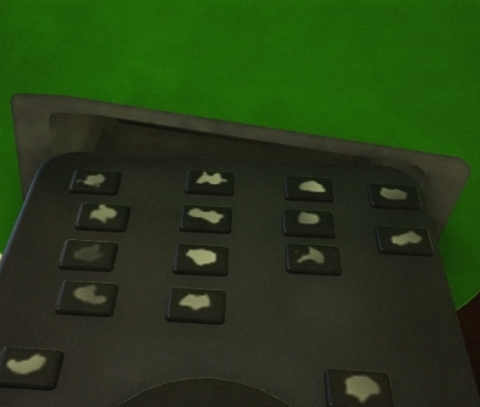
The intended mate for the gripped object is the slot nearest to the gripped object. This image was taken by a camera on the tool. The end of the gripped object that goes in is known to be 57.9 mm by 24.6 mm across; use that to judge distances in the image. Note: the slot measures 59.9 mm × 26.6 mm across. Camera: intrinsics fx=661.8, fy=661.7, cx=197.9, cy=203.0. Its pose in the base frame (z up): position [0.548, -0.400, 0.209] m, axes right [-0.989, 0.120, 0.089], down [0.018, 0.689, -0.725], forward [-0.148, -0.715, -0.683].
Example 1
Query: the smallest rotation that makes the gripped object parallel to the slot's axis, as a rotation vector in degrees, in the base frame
[-1, 0, -4]
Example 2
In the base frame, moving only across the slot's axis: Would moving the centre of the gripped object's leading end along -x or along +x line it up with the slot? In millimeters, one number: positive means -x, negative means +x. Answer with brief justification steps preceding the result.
Move right ≈ -0.2 mm, along [-0.96, 0.26, 0.00]
Move farther from the camera ≈ 0.3 mm, along [0.00, 0.00, -1.00]
x: -0.2 × -0.96 + 0.3 × 0.0 = 0.2 mm
So: -0.2
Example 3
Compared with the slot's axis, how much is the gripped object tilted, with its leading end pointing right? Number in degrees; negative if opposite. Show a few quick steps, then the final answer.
Leading end at (226, 208)
30 mm back along its center line: (216, 361)
If it were straight, that would be at (200, 361)
The difference has a component of 15.6 px right
At about 7.59 px/mm, that's 15.6 / 7.59 = 2.1 mm
Its tail end leans asin(2.1 / 30) = 4° that way, so its leading end points left
So: -4
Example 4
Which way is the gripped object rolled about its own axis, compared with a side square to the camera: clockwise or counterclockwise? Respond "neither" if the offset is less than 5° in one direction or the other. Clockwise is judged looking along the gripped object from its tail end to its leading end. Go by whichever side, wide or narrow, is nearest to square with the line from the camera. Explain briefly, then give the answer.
Across its leading end, its midline runs from (66, 200) to (390, 216)
Square to the camera, that would run from (65, 198) to (389, 219)
So it's rolled about 1° counterclockwise
So: neither
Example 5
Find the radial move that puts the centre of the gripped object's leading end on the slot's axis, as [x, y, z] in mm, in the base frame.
[0.2, 0.0, -0.3]
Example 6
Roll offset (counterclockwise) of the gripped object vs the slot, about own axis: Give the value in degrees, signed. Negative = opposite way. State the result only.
5
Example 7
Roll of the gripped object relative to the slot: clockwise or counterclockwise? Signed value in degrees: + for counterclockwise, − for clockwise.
5
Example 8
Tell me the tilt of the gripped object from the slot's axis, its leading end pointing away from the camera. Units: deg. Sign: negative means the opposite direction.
1
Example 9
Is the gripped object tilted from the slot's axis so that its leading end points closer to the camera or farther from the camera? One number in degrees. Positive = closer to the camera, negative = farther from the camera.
-1
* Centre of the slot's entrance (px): (226, 199)
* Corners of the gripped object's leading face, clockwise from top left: (56, 146), (404, 162), (378, 264), (74, 247)
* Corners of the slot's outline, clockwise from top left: (47, 106), (430, 167), (382, 280), (57, 225)
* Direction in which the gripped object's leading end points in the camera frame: [0.07, -0.66, 0.74]
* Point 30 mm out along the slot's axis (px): (201, 346)
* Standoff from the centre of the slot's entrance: 2.5 mm
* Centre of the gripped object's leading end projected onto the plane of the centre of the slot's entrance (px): (227, 198)
